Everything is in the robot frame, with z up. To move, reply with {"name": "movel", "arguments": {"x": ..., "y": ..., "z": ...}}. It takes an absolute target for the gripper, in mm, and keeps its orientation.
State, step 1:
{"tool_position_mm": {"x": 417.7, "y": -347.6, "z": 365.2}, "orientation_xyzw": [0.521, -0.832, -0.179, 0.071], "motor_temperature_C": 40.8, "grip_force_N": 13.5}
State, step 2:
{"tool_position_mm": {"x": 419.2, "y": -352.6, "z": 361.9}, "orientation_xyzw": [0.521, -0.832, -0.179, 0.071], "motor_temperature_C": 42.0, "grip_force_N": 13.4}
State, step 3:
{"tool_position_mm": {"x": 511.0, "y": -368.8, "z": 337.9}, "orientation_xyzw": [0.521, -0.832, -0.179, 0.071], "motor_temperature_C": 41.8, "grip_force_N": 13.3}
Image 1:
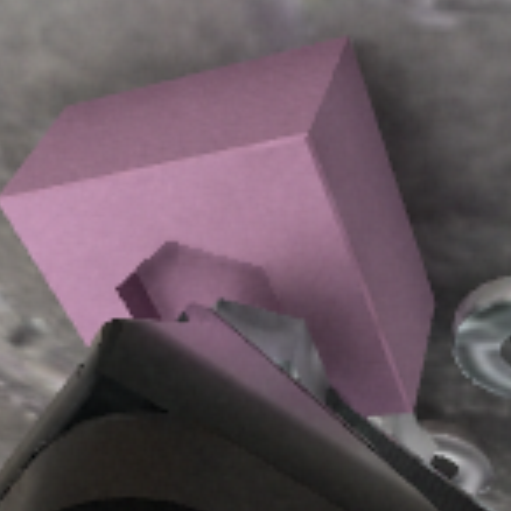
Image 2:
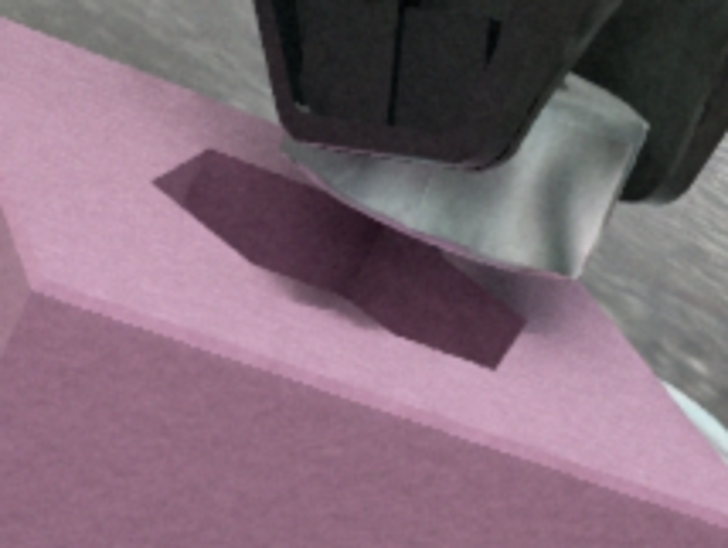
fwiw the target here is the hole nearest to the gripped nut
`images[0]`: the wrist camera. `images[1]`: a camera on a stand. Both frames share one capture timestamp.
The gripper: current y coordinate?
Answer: -368.8 mm

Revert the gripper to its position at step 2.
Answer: {"name": "movel", "arguments": {"x": 419.2, "y": -352.6, "z": 361.9}}

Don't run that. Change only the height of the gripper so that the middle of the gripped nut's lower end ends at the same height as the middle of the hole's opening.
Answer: {"name": "movel", "arguments": {"x": 511.0, "y": -368.8, "z": 335.2}}

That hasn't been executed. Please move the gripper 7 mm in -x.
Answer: {"name": "movel", "arguments": {"x": 504.0, "y": -368.8, "z": 337.9}}
